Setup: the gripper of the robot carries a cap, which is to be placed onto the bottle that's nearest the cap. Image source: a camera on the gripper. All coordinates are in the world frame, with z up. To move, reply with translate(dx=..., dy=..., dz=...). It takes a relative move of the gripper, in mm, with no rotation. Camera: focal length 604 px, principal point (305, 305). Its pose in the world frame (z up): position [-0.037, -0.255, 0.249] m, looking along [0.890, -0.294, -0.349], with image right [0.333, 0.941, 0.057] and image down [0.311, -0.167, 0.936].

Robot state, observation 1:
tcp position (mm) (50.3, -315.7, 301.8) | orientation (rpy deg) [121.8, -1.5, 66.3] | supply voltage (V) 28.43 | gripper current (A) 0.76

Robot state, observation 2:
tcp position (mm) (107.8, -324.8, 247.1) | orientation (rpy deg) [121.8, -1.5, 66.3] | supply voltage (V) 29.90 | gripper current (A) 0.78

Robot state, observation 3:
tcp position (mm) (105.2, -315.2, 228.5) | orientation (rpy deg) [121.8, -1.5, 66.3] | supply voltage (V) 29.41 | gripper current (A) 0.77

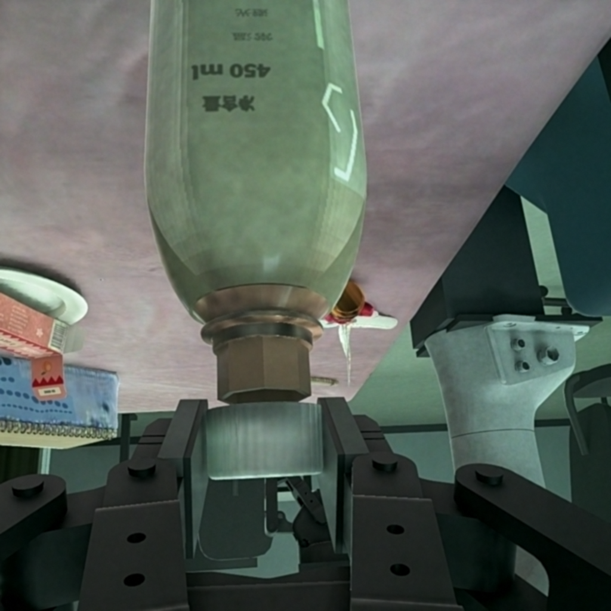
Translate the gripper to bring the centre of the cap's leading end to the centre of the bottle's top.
translate(dx=0.1, dy=0.2, dz=-2.7)

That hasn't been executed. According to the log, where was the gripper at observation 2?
(107.8, -324.8, 247.1)

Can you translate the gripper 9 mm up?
translate(dx=0.0, dy=0.0, dz=9.0)
